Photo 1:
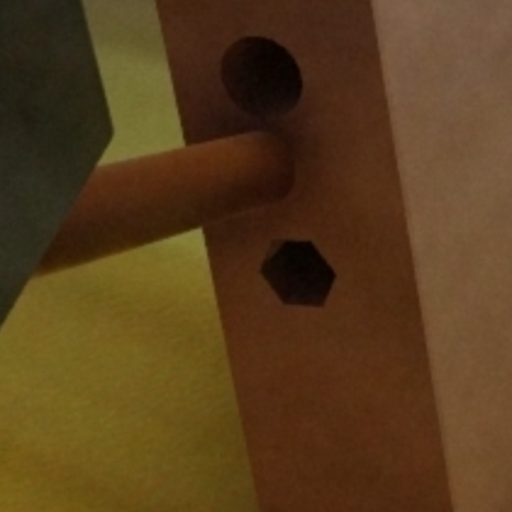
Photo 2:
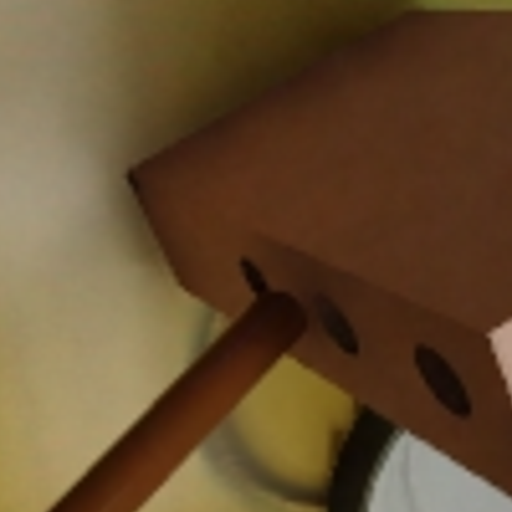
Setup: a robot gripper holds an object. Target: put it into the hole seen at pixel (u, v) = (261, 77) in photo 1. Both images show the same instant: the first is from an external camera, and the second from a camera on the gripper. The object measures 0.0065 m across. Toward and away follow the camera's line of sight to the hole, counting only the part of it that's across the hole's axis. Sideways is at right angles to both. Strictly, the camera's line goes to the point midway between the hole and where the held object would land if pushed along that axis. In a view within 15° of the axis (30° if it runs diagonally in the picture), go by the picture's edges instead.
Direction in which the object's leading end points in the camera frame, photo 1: [0.42, -0.09, 0.90]
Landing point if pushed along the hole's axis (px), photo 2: (298, 301)
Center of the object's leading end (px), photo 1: (264, 168)
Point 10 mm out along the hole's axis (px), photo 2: (256, 372)

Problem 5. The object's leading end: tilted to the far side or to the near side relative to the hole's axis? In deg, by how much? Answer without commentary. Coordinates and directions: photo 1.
16.3° to the far side

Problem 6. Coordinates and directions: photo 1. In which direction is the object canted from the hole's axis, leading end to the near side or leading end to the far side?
Far side

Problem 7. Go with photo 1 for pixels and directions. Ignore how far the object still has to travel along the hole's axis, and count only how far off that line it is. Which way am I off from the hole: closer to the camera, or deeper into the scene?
Deeper into the scene.

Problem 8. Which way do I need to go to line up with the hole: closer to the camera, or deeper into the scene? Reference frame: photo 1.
Closer to the camera.
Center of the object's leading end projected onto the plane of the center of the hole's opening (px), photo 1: (271, 161)

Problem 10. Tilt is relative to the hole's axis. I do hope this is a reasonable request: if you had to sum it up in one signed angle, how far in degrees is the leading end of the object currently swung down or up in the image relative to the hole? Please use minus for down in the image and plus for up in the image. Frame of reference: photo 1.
-11.7°

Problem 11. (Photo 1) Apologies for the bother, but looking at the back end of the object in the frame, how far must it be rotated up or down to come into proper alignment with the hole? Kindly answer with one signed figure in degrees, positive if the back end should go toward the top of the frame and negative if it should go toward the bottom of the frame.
-11.7°
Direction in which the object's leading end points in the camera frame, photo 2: [0.68, -0.61, 0.41]
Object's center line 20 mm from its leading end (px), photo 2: (173, 427)
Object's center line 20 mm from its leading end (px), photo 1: (170, 193)
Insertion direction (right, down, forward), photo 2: [0.86, -0.49, 0.14]
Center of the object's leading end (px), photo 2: (287, 307)
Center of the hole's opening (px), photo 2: (335, 324)
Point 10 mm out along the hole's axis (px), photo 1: (211, 124)
